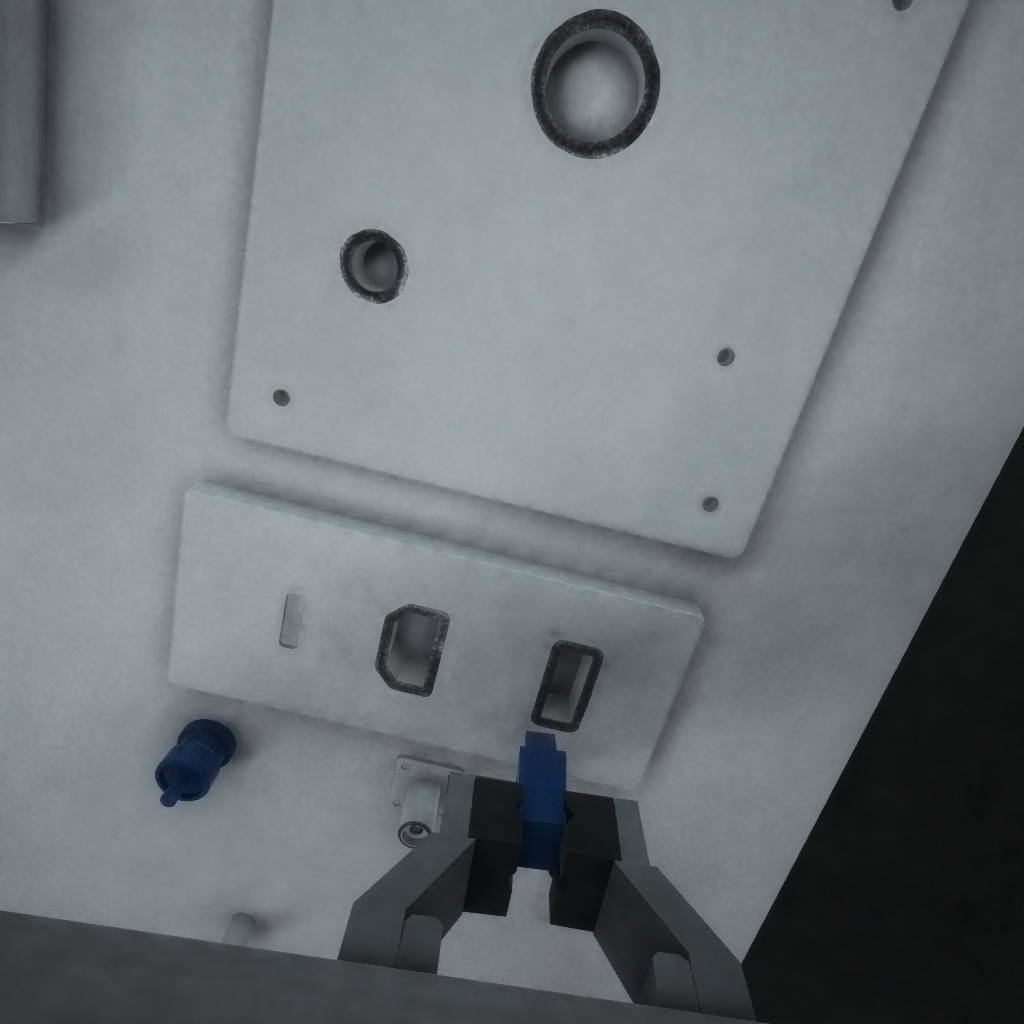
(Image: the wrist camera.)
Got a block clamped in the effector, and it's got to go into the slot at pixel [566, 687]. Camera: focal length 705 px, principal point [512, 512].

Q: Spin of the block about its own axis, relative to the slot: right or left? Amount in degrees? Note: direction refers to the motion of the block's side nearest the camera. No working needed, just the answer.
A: left, 7°

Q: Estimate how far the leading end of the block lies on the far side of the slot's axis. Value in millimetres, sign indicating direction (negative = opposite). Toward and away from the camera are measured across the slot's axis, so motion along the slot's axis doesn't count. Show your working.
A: Leading end at [535, 769], slot at [566, 687]
Gap along the axis ≈ 12.0 mm
Pushed straight in, it lands at [535, 734]
Its miss has a component of 46.5 px away from the camera
Scale that way ≈ 3.56 px/mm
Offset = 46.5 / 3.56 = 13.1 mm
So: +13.1

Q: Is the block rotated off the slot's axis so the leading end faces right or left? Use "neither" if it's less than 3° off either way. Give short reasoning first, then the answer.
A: Leading end at [535, 769]
20 mm back along its center line: [537, 824]
If it were straight, that would be at [534, 840]
The difference has a component of 4.0 px right
At about 5.12 px/mm, that's 4.0 / 5.12 = 0.8 mm
Its tail end leans asin(0.8 / 20) = 2° that way, so its leading end points left
So: neither

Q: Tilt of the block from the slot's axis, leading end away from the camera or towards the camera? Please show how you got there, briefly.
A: Leading end at [535, 769]
20 mm back along its center line: [537, 824]
If it were straight, that would be at [534, 840]
The difference has a component of 14.5 px towards the camera
At about 3.97 px/mm, that's 14.5 / 3.97 = 3.7 mm
Its tail end leans asin(3.7 / 20) = 11° that way, so its leading end points away from the camera
So: away

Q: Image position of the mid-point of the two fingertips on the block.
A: [536, 806]

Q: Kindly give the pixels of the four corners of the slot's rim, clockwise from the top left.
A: [561, 649], [593, 656], [571, 725], [540, 717]

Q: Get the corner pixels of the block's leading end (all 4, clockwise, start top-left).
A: [525, 730], [555, 733], [544, 807], [515, 804]

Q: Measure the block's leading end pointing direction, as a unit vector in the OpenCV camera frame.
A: [0.01, -0.18, 0.98]

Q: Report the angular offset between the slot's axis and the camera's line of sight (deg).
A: 35°

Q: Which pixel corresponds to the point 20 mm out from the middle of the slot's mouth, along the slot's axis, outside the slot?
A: [569, 745]
